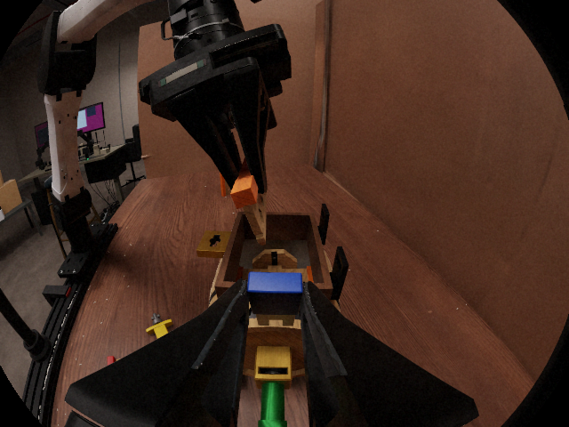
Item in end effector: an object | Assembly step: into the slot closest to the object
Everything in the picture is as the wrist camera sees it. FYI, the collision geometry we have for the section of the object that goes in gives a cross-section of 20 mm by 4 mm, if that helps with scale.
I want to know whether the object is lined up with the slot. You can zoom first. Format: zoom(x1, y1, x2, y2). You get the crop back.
zoom(190, 200, 400, 410)
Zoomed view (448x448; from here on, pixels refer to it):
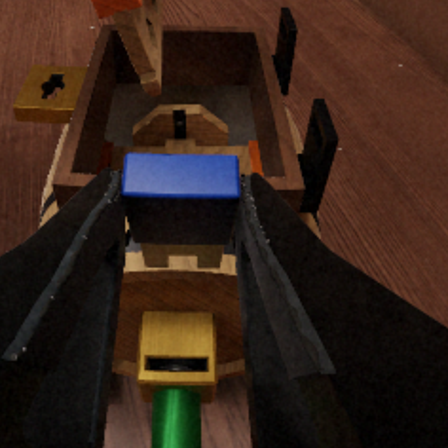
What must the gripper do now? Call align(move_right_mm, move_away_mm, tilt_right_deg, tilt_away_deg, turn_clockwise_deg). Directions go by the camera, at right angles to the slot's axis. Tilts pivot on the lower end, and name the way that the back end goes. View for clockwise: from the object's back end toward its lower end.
align(-2.1, -9.7, 1, 13, 0)
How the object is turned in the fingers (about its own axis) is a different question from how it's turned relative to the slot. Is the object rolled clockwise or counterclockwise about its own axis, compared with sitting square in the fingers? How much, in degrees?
1° counterclockwise
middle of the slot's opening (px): (176, 363)
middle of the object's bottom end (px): (182, 265)
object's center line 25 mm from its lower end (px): (182, 229)
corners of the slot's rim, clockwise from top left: (146, 356), (207, 357), (207, 370), (145, 369)
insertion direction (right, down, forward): [-0.03, 0.87, 0.48]
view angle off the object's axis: 20°
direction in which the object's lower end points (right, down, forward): [-0.03, 0.74, 0.67]
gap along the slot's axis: 54 mm
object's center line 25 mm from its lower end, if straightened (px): (183, 209)
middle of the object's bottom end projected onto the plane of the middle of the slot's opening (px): (182, 340)
